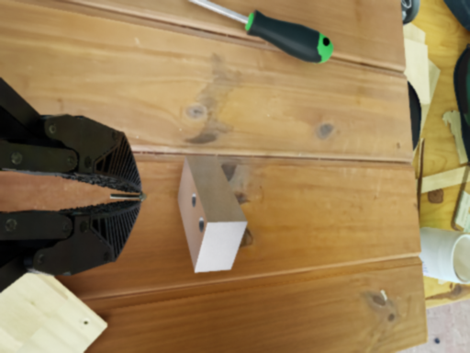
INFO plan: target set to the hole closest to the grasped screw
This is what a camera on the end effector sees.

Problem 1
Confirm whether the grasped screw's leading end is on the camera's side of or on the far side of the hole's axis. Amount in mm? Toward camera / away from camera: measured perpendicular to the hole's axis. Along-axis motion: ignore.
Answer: Hard to tell from this view: somewhere between 14.0 mm to the camera's side and 2.0 mm to the camera's side. I'd look again from closer, or from another side.
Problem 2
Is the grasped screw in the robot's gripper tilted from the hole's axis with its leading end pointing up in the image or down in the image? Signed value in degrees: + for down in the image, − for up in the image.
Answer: 0
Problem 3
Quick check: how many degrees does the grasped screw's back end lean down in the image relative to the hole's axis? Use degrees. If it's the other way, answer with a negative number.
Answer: 0
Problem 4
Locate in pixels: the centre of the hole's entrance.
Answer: [193, 199]
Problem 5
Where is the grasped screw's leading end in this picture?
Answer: [146, 196]
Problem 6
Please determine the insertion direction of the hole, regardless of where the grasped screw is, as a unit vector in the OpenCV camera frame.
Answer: [0.92, 0.04, 0.38]
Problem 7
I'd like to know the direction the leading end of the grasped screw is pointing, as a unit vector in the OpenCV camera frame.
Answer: [0.93, 0.04, 0.36]
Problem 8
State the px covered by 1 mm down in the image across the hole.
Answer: 1.4
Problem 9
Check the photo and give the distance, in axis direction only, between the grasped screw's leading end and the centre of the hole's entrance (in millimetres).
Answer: 33.7 mm
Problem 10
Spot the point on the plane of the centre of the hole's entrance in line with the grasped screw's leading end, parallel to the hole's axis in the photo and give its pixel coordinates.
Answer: [195, 197]
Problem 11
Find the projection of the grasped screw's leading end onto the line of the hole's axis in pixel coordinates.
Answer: [146, 199]
